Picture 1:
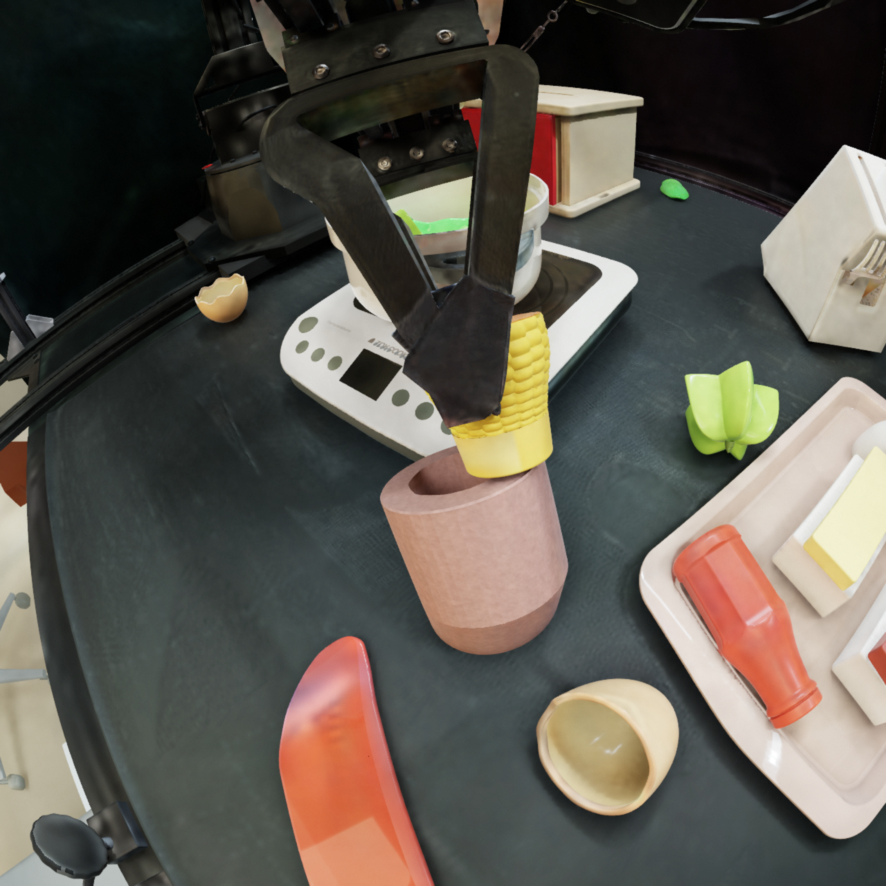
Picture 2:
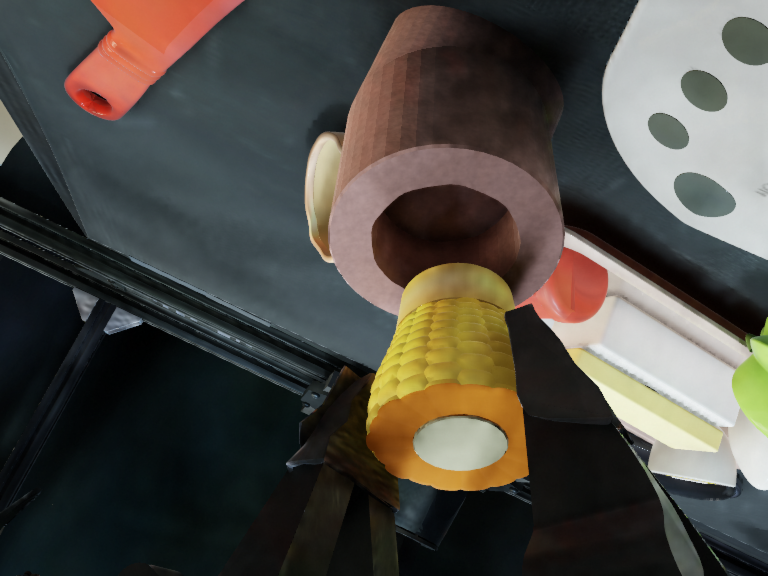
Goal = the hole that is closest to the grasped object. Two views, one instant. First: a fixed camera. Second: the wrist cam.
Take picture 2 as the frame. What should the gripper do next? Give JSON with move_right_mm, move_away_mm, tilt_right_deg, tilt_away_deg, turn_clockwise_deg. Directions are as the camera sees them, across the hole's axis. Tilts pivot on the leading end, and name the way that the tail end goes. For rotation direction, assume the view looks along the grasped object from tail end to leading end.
{"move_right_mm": -2.8, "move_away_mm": -16.6, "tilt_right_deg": -1, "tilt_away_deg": 0, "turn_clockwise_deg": 0}
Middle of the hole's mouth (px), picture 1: [459, 469]
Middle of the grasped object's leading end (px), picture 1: [509, 459]
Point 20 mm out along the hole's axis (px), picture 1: [440, 409]
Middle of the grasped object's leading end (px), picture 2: [456, 301]
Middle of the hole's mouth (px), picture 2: [444, 244]
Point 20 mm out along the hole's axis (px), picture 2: [443, 310]
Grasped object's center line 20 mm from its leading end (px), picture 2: [458, 368]
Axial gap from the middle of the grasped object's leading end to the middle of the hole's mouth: 1.2 mm
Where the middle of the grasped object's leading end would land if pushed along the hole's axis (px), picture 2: [456, 298]
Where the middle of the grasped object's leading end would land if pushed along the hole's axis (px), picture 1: [510, 463]
